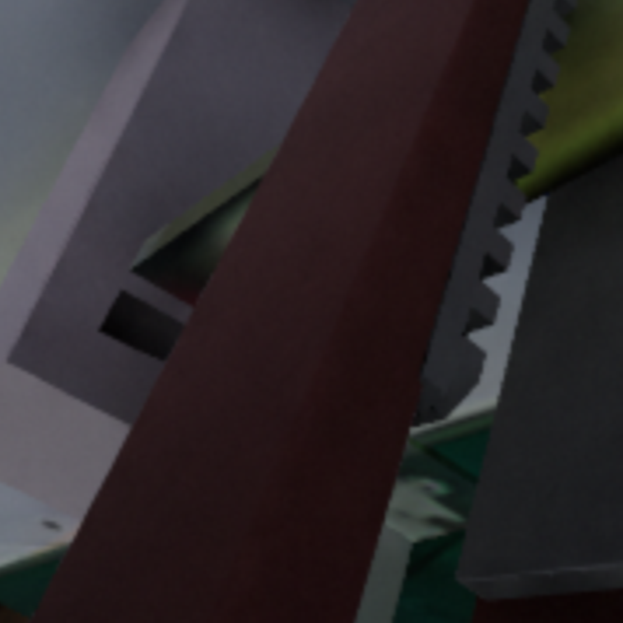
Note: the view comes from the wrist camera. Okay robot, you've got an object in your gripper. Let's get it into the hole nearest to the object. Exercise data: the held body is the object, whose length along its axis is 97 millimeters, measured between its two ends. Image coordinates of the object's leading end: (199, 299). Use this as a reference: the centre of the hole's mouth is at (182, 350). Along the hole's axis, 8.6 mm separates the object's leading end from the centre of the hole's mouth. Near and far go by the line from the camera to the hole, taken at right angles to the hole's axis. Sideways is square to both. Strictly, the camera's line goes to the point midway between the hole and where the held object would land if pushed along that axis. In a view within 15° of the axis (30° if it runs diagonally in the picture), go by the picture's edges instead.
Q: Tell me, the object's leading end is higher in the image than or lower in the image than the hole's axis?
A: higher
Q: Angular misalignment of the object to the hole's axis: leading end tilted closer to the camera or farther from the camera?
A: closer
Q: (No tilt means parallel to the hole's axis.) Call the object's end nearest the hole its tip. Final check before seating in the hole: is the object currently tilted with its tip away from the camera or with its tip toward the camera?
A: It is tilted with its tip 12° toward the camera.
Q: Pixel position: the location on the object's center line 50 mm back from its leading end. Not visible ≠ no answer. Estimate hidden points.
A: (557, 74)
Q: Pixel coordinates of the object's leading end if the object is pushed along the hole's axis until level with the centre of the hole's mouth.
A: (167, 323)
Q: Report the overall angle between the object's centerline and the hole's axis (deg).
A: 12 deg
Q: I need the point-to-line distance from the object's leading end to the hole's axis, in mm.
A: 4 mm
